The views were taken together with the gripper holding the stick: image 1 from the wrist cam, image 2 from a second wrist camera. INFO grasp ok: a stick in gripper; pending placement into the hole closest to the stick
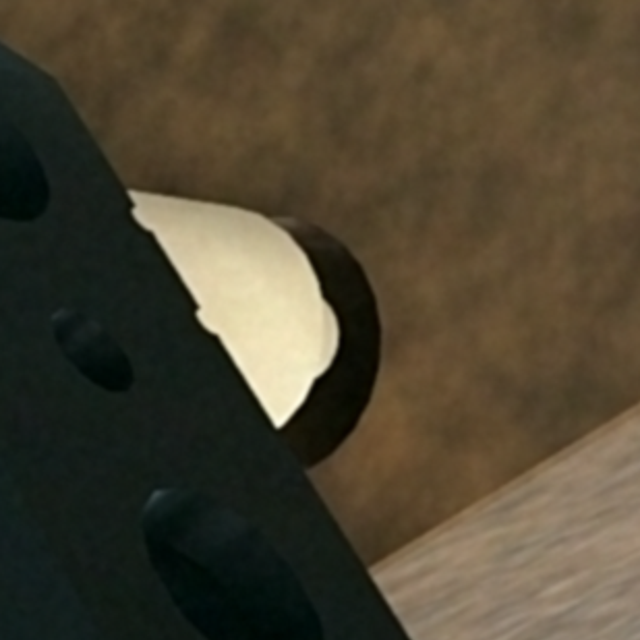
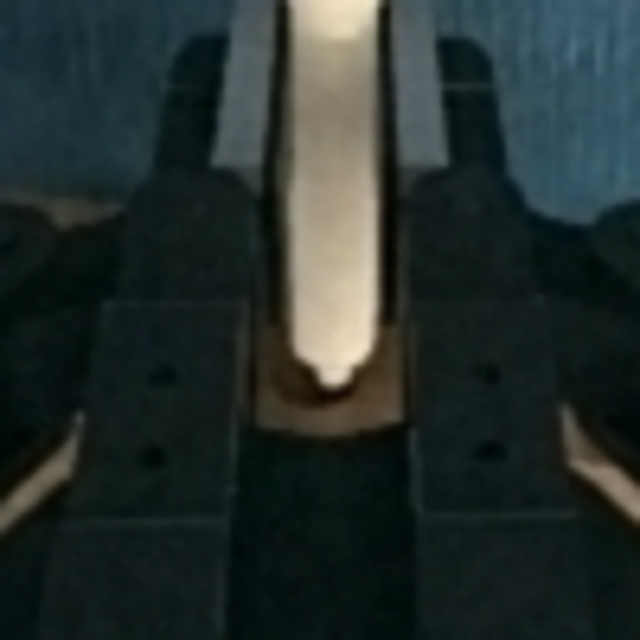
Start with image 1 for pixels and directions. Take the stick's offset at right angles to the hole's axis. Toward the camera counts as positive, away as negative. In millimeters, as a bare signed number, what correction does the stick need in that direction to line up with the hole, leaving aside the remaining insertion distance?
-2.9
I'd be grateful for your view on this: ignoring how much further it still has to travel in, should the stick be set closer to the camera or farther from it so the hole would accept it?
farther
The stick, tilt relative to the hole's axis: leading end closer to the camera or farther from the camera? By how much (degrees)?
0°
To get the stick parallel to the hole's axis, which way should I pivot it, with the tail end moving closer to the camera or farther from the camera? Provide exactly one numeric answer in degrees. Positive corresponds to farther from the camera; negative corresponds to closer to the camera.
0
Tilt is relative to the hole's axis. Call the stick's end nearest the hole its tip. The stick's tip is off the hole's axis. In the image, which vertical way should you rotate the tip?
Down
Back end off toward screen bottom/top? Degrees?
Toward screen bottom, 3°
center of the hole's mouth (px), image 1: (268, 348)
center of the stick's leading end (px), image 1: (305, 337)
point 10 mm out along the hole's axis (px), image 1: (145, 324)
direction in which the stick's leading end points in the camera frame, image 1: [0.62, 0.11, 0.78]
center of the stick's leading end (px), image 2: (333, 377)
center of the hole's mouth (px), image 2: (314, 377)
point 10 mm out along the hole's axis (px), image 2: (316, 321)
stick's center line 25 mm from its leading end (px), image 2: (333, 236)
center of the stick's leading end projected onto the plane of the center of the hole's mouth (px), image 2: (333, 384)
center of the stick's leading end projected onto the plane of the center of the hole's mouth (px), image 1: (321, 340)
